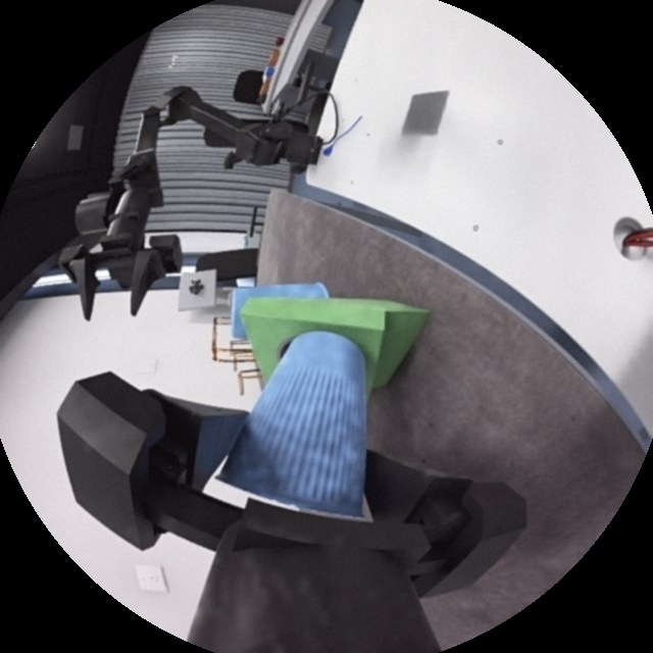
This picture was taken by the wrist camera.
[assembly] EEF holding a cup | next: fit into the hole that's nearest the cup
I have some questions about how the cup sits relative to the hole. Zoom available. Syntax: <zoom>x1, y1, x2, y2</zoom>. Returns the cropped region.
<zoom>140, 270, 440, 570</zoom>
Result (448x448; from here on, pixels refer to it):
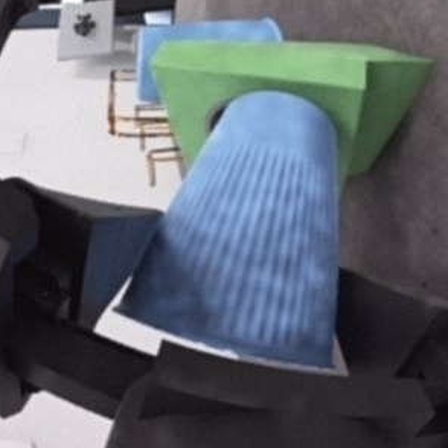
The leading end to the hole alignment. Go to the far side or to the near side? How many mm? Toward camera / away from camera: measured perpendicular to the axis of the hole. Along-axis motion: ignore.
22.4 mm to the far side
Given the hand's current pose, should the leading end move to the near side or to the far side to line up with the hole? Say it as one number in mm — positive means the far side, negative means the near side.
22.4
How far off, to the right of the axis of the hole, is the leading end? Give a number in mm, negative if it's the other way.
6.9
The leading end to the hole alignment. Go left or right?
left
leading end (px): (279, 129)
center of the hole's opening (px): (263, 140)
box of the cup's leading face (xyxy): [225, 89, 335, 161]
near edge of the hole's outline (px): (271, 105)
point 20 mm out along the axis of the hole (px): (254, 169)
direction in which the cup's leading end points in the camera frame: [0.20, -0.69, 0.70]
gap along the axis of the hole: 6.7 mm
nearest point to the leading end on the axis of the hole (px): (260, 149)
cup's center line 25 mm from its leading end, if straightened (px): (268, 171)
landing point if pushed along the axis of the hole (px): (281, 119)
